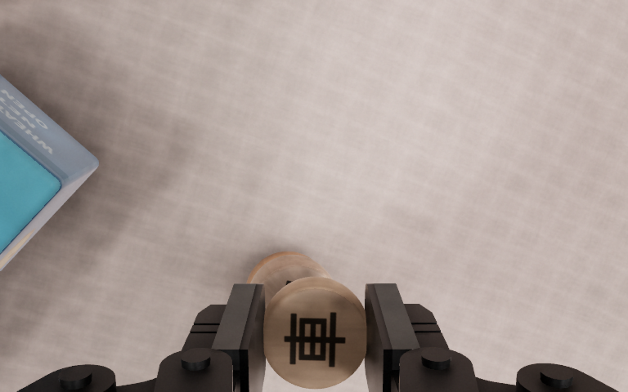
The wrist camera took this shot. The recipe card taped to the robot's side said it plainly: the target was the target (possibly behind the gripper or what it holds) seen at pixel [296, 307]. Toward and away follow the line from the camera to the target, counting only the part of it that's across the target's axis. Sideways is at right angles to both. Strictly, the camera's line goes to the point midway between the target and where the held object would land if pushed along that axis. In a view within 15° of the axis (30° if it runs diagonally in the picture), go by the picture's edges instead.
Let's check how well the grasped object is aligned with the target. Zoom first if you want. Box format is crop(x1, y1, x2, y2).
crop(190, 152, 430, 392)
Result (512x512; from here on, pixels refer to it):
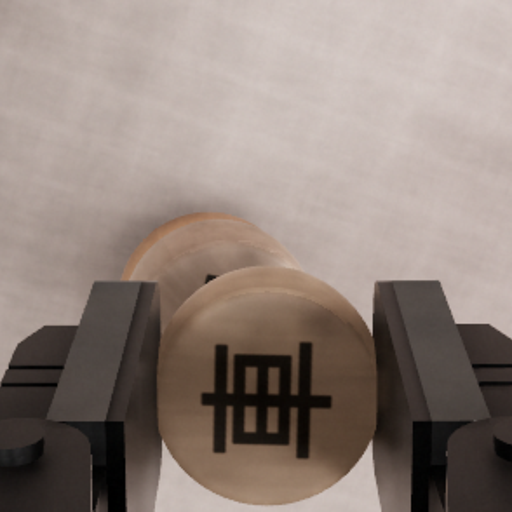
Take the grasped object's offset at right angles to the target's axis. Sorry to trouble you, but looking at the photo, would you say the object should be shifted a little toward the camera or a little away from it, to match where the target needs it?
away
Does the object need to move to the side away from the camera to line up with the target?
Yes
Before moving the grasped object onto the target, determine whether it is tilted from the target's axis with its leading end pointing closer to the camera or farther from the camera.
Farther
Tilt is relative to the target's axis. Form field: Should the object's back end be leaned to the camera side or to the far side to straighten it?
The back end should be leaned 10.1° to the far side.
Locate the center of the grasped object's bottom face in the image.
x=267, y=368
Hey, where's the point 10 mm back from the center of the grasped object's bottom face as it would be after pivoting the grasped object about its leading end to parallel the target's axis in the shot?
x=287, y=405
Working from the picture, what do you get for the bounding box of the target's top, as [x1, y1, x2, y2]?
[132, 241, 319, 419]
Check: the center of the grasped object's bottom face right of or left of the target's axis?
Right
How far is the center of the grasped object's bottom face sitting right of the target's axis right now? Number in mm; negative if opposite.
2.2
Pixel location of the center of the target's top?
x=226, y=331
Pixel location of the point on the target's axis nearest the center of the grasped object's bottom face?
x=264, y=404
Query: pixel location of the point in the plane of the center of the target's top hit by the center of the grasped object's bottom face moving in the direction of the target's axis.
x=229, y=299
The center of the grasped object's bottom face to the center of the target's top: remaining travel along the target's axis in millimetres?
22.3 mm
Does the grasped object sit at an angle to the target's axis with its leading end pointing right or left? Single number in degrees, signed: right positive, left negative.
9.2
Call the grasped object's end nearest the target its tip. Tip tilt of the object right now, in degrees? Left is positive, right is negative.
-9.2°
